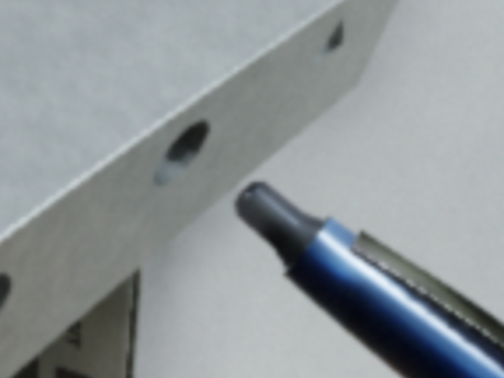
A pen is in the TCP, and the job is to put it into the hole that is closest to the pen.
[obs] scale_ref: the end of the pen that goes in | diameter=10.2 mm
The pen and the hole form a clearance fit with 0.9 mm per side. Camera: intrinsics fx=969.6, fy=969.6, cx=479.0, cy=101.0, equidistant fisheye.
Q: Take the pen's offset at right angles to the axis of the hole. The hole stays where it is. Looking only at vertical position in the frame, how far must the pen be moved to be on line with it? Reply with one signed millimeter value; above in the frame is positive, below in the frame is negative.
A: -1 mm
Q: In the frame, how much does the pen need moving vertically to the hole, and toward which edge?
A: 1 mm, toward the bottom edge
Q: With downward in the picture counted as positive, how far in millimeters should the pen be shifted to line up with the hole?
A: +1 mm
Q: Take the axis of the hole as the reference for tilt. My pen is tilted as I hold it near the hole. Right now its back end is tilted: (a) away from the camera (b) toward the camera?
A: a
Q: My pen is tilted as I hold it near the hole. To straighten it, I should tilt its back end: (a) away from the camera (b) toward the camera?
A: b
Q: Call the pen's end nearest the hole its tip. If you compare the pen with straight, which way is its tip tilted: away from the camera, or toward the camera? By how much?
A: Toward the camera, 13.2 degrees
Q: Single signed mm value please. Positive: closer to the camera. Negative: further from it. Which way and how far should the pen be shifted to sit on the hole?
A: -11
